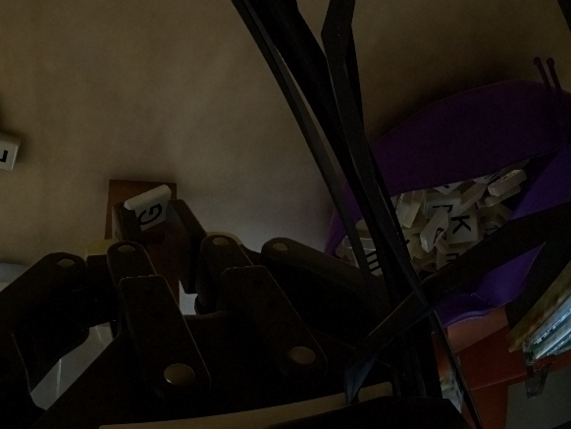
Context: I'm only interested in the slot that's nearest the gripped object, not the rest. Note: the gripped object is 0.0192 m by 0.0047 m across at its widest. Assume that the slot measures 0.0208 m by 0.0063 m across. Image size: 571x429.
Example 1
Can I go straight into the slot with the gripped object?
No. Twist the gripped object 32.4° clockwise, as seen from its tail end. Then guide it straight in.
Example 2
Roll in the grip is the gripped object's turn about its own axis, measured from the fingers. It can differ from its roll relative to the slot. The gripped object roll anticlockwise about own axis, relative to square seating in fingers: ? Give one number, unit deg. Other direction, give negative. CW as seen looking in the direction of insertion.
23.0
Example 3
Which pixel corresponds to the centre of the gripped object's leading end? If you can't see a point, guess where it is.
(145, 225)
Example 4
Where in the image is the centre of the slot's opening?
(142, 237)
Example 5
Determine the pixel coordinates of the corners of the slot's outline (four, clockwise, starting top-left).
(118, 229), (166, 232), (166, 244), (117, 242)
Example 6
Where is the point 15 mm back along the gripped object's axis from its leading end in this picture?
(147, 202)
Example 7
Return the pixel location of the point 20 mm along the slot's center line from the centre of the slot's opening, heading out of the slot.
(146, 209)
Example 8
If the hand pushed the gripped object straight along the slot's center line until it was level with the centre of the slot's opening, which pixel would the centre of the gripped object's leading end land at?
(143, 237)
